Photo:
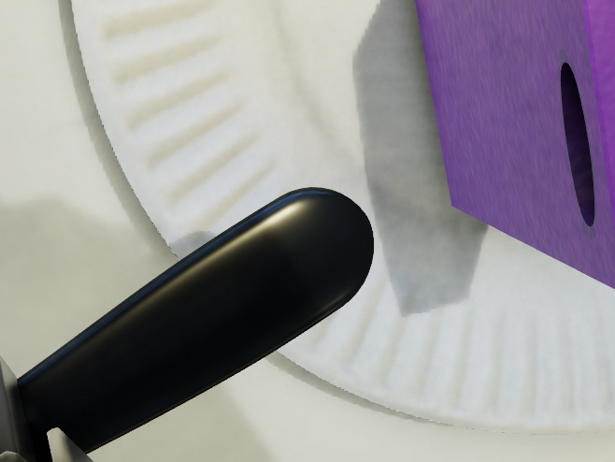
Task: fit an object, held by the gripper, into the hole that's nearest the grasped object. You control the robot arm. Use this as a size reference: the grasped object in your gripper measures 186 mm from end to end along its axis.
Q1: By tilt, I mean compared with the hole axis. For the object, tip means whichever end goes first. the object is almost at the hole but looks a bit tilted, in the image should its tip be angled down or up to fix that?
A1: its tip should be angled down.
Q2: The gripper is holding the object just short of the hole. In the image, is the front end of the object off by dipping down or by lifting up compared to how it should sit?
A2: up
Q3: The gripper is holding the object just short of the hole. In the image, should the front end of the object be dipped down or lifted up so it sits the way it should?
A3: down
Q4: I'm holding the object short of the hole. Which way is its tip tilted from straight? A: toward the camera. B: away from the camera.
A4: B
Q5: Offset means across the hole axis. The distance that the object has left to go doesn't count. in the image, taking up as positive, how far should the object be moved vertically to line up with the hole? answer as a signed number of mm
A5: +2.2 mm
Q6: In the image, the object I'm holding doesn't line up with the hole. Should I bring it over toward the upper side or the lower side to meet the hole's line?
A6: upper
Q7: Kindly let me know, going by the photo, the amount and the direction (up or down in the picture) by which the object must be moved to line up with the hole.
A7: Up, 2.2 mm
